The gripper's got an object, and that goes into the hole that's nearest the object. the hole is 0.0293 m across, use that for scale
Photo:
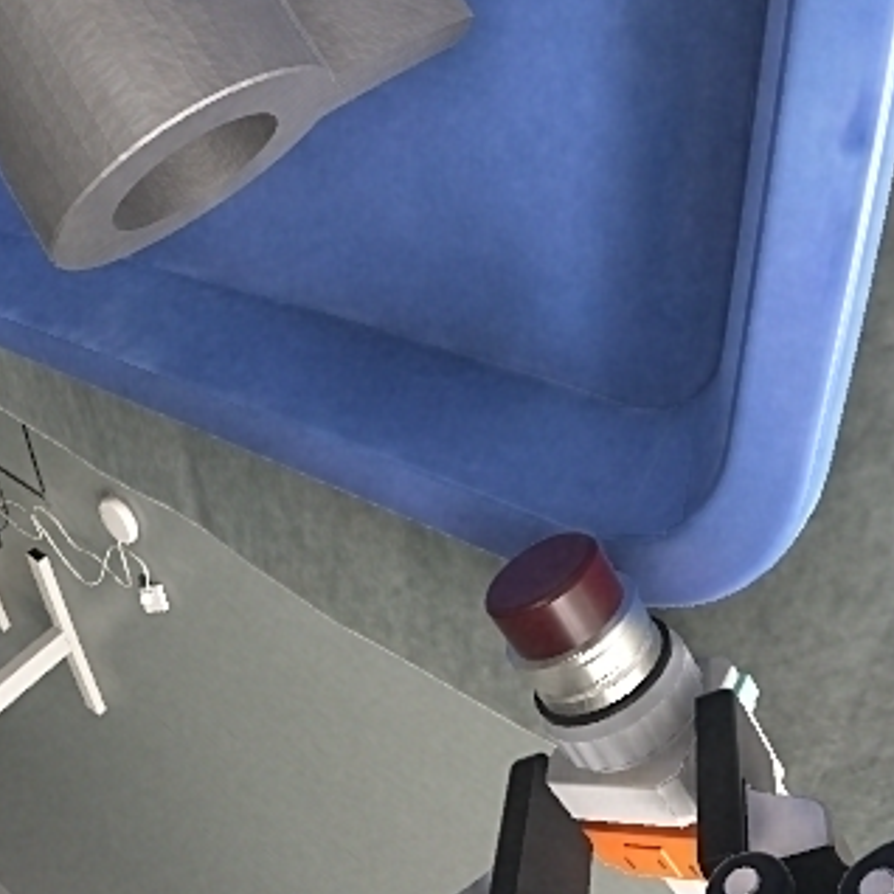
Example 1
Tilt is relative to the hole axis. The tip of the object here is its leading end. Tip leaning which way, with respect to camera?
Toward the camera.

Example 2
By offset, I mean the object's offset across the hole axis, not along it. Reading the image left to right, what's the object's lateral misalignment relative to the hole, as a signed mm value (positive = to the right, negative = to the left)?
+11 mm

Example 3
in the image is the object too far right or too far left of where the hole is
too far right

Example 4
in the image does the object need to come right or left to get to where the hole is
left
